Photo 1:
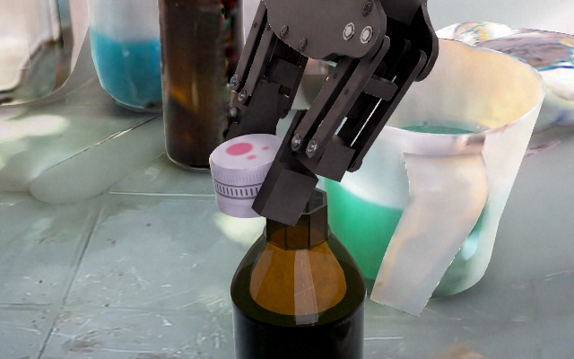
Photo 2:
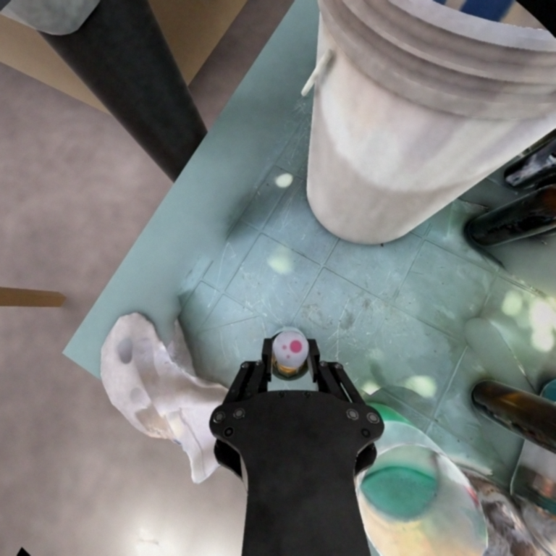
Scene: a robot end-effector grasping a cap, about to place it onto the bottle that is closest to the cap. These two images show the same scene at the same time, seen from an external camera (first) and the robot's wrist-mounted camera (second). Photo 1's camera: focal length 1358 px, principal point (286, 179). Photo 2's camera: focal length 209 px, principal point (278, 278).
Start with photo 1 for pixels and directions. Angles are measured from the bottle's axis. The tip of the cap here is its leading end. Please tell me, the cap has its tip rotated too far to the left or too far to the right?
Too far to the right.

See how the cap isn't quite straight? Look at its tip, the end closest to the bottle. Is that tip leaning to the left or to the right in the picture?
Right

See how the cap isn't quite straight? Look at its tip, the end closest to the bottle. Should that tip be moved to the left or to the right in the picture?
Left

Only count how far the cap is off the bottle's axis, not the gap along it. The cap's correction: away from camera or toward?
Away from the camera.

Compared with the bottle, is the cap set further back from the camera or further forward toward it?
Further forward

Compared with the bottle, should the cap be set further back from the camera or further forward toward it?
Further back

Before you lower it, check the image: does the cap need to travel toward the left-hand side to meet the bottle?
No

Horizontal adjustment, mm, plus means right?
13.9 mm
